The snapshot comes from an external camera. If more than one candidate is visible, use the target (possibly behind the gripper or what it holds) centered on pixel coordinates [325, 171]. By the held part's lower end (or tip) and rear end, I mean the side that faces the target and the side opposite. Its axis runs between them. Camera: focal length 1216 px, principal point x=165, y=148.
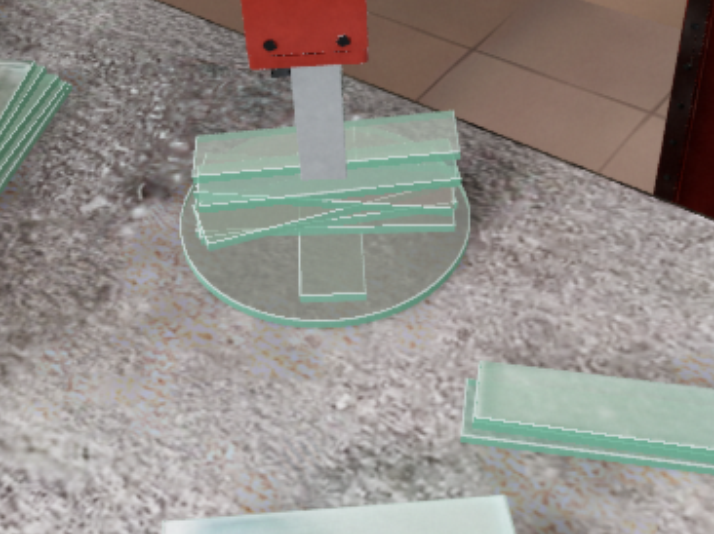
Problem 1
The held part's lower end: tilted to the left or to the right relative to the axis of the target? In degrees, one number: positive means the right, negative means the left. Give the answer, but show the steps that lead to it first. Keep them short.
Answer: Lower end at x=323, y=150
10 mm back along its center line: x=321, y=134
If it were straight, that would be at x=322, y=133
The difference has a component of 1.6 px to the left
At about 2.2 px/mm, that's 1.6 / 2.2 = 0.7 mm
Its rear end leans asin(0.7 / 10) = 4° that way, so its lower end points to the right
Final answer: 4

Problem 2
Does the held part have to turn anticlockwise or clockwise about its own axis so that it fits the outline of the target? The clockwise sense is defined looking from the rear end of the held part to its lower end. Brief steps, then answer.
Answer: Across its lower end, its midline runs from x=195, y=162 to x=457, y=137
Matched to the target, that would run from x=195, y=171 to x=455, y=128
So it's rolled about 6° clockwise
Final answer: Anticlockwise

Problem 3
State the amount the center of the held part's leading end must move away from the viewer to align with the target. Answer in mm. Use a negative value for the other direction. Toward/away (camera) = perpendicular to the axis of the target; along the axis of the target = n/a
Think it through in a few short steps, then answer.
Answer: Lower end at x=323, y=150, target at x=325, y=171
Gap along the axis ≈ 13.0 mm
Pushed straight on, it lands at x=325, y=171
Its miss has a component of 0.2 px toward the viewer
Scale that way ≈ 1.4 px/mm
Offset = 0.2 / 1.4 = 0.1 mm
Final answer: 0.1
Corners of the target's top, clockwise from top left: x=195, y=164, x=448, y=137, x=461, y=178, x=198, y=206
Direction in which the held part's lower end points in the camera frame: [0.20, 0.76, 0.62]
